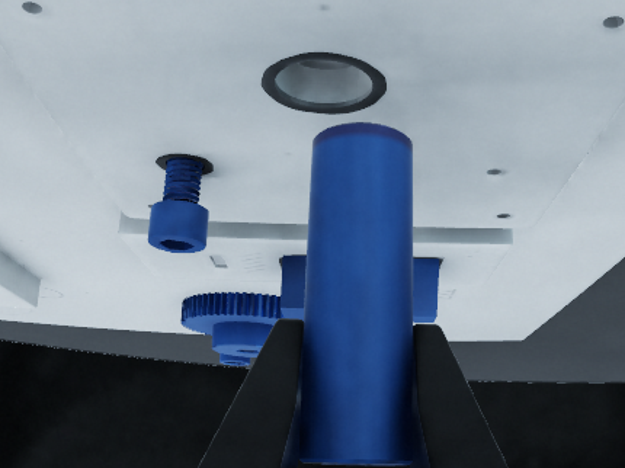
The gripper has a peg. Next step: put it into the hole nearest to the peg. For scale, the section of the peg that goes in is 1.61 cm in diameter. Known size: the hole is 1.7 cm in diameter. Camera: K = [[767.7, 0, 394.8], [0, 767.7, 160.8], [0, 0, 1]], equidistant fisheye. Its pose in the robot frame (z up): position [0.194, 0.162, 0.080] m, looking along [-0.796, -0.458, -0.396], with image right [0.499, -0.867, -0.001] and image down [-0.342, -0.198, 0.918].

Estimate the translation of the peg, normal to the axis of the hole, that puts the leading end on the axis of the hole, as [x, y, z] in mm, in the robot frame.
[-8.1, 3.7, 0.0]
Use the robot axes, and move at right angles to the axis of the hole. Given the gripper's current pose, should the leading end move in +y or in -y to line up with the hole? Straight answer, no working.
+y
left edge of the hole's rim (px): (274, 83)
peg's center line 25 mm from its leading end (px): (358, 295)
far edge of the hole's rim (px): (323, 107)
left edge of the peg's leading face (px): (312, 141)
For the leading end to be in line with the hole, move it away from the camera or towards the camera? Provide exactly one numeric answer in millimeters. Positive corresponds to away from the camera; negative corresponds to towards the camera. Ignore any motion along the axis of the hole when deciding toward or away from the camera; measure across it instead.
6
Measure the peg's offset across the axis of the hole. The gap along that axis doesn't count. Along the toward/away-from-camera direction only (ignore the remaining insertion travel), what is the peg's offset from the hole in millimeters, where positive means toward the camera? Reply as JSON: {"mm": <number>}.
{"mm": 6}
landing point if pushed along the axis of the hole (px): (364, 70)
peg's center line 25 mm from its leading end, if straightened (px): (359, 296)
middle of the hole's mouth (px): (323, 85)
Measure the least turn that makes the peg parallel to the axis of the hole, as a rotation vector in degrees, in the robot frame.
[1, 0, 0]
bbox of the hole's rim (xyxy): [274, 60, 372, 107]
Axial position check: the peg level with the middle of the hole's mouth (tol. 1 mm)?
no
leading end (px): (362, 143)
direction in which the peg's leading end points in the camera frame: [0.01, -0.92, 0.40]
